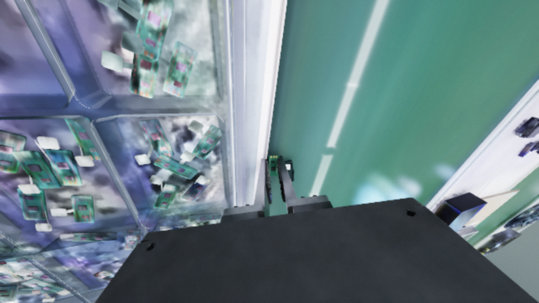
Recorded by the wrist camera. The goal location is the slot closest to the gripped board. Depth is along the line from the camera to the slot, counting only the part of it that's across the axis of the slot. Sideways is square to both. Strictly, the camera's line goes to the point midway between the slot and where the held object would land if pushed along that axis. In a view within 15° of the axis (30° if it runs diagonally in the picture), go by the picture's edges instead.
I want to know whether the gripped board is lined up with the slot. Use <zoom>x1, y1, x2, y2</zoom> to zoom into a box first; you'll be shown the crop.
<zoom>230, 120, 330, 220</zoom>
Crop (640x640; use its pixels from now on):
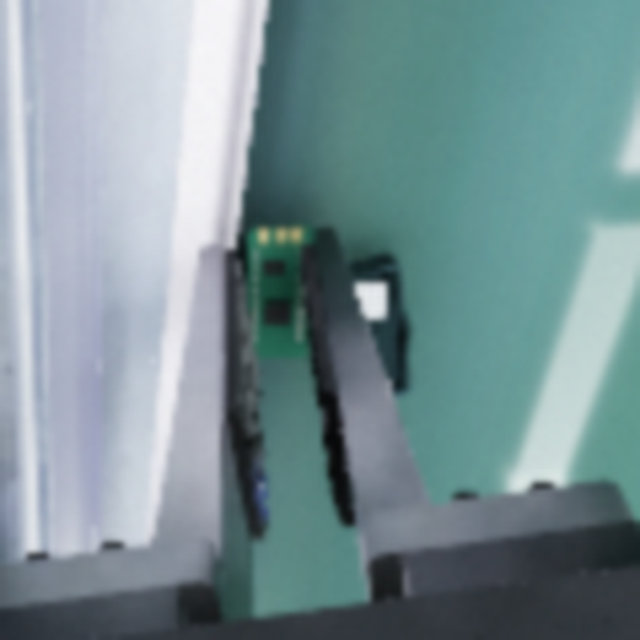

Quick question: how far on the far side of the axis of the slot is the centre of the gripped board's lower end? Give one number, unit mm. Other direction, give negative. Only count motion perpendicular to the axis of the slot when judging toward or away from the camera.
-23

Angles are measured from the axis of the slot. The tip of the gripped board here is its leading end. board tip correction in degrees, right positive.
-13

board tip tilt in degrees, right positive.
13

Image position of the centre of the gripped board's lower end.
[278, 292]

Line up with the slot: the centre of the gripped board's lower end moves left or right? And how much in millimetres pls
Right, 10 mm

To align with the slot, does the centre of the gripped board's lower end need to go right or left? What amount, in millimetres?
Right, 10 mm

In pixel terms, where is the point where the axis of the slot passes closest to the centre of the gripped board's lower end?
[372, 349]

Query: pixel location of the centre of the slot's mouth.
[368, 342]

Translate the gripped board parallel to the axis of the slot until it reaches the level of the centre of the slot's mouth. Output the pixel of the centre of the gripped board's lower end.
[274, 285]

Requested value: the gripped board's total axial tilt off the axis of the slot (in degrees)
13°
